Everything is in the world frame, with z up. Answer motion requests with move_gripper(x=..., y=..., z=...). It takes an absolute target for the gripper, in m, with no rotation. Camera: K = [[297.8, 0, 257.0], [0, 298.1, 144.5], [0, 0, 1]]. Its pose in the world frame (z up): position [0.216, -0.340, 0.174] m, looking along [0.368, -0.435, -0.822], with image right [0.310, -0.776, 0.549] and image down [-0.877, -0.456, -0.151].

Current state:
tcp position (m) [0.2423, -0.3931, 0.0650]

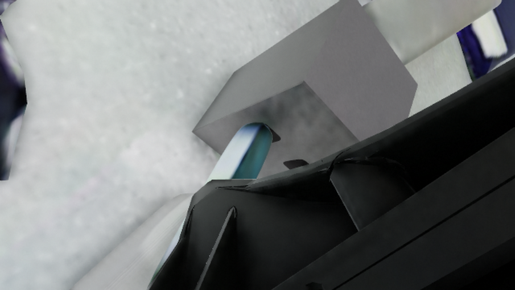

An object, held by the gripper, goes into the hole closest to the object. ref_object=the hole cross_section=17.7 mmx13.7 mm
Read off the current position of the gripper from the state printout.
[0.2423, -0.3931, 0.0650]

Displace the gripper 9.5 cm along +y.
move_gripper(x=0.2423, y=-0.2981, z=0.0650)

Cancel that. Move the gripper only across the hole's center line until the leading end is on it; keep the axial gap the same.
move_gripper(x=0.2413, y=-0.3987, z=0.0588)
